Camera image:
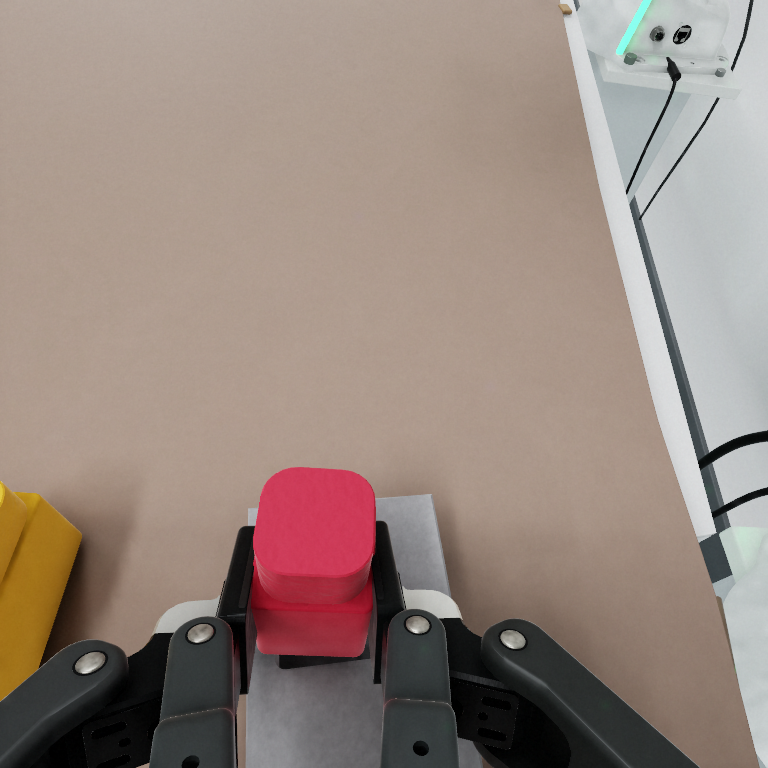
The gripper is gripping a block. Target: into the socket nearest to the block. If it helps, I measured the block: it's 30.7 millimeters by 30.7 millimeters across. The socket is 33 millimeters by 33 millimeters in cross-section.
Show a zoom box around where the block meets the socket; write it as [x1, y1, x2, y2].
[200, 510, 420, 730]
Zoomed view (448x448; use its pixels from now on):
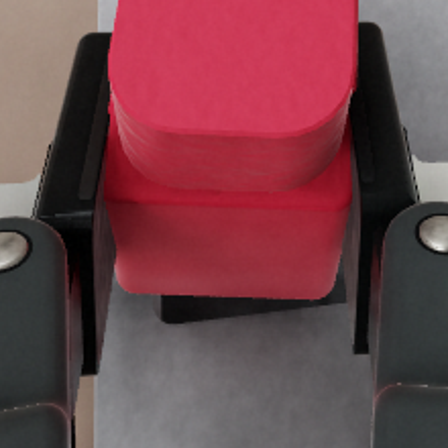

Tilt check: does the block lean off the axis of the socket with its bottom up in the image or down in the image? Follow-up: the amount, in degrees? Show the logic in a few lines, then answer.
Bottom at (234, 185)
50 mm back along its center line: (237, 37)
If it were straight, that would be at (237, 81)
The difference has a component of 44.1 px up in the image
At about 8.76 px/mm, that's 44.1 / 8.76 = 5.0 mm
Its back end leans asin(5.0 / 50) = 6° that way, so its bottom points down in the image
Answer: Down, 6°

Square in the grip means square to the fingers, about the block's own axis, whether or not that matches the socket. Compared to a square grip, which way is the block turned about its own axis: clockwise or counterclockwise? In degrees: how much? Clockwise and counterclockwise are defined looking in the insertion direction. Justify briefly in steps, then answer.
Across its bottom, its midline runs from (130, 181) to (337, 189)
Square in the fingers, that would run from (129, 189) to (337, 182)
So it's rolled about 4° clockwise
Answer: Clockwise, 4°

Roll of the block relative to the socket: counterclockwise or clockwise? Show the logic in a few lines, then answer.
Across its bottom, its midline runs from (130, 181) to (337, 189)
Matched to the socket, that would run from (128, 196) to (336, 174)
So it's rolled about 8° clockwise
Answer: Clockwise

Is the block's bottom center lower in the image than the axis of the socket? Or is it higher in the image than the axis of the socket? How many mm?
0.0 mm
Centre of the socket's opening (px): (261, 191)
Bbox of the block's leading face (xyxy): [113, 81, 340, 301]
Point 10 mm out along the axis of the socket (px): (263, 175)

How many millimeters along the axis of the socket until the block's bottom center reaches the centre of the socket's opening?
Unclear from nearly end-on: about 0 to 16 mm. A side view would help.
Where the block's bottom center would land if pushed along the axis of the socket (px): (234, 190)
